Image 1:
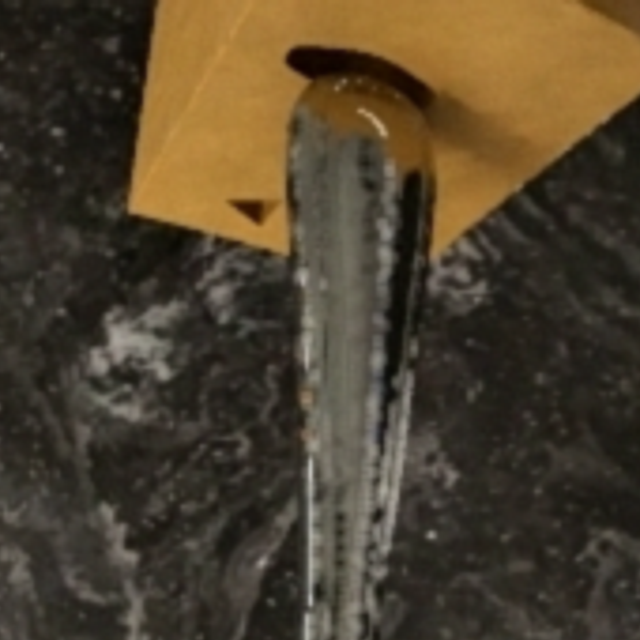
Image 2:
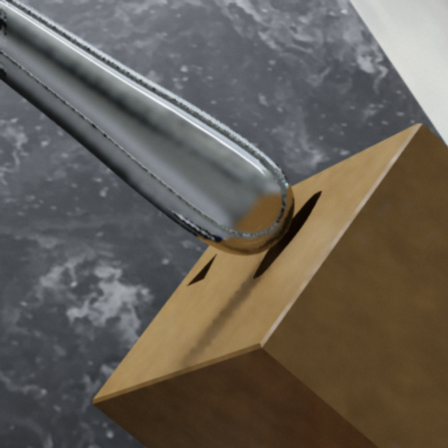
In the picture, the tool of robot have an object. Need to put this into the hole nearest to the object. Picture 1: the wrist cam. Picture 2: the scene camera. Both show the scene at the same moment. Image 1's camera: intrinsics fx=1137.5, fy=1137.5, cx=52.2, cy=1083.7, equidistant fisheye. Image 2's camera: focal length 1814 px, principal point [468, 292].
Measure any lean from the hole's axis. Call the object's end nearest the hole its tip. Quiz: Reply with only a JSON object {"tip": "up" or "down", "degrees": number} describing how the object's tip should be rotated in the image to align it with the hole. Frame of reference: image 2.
{"tip": "down", "degrees": 6.4}

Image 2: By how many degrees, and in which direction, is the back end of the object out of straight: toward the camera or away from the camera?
3.9°, away from the camera

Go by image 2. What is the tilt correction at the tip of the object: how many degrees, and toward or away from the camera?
3.9° away from the camera
